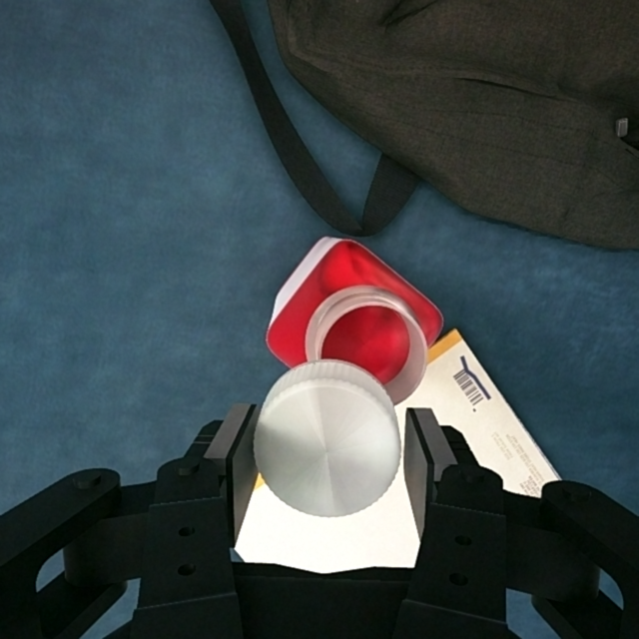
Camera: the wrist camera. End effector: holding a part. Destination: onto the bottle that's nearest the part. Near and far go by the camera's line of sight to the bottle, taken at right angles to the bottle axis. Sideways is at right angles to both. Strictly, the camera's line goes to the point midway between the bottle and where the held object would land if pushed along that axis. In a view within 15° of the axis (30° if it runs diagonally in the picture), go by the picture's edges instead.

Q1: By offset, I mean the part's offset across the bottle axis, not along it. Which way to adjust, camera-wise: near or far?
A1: Near.
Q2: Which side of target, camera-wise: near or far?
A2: Far.
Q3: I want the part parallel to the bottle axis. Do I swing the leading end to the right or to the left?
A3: left
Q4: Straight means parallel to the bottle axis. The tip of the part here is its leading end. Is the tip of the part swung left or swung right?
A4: It's swung right.
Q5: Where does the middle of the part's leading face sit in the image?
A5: (329, 424)
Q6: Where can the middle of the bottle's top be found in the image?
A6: (373, 357)
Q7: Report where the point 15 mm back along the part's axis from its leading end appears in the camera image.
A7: (327, 446)
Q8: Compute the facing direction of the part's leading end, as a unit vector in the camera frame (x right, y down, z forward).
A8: [0.04, -0.20, 0.98]
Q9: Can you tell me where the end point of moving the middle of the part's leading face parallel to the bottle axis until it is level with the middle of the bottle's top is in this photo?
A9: (327, 417)
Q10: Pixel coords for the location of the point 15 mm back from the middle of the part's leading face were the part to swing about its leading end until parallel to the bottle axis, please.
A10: (333, 444)
